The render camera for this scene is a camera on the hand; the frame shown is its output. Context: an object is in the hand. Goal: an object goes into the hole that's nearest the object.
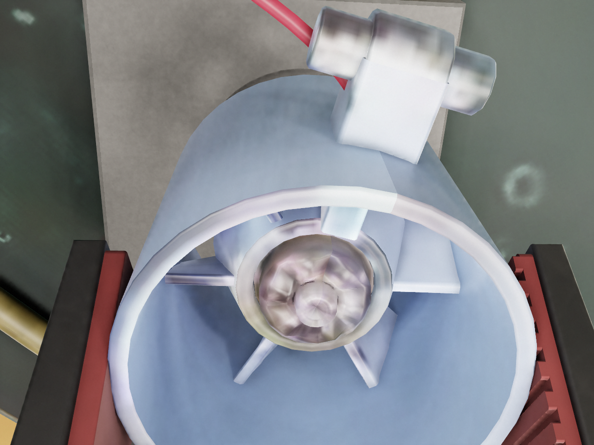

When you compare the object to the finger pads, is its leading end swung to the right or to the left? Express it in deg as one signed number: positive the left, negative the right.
0

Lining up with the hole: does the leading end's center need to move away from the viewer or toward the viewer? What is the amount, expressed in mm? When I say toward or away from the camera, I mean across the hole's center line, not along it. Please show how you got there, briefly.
Leading end at x=306, y=207, hole at x=300, y=168
Gap along the axis ≈ 57.6 mm
Pushed straight in, it lands at x=298, y=118
Its miss has a component of 50.7 px toward the viewer
Scale that way ≈ 3.21 px/mm
Offset = 50.7 / 3.21 = 15.8 mm
Answer: Away, 15.8 mm

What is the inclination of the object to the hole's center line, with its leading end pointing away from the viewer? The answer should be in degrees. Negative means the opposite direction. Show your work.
If it were straight, the object would be seen about 27° from end-on
It's seen about 25° from end-on
Its rear end leans 27 - 25 = 2° toward the viewer, so its leading end points away from the viewer
Answer: 2
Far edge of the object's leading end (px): x=316, y=317
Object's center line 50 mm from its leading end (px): x=321, y=358
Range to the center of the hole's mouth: 19.5 cm
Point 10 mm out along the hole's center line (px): x=301, y=182
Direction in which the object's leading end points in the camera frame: [-0.03, -0.45, 0.89]
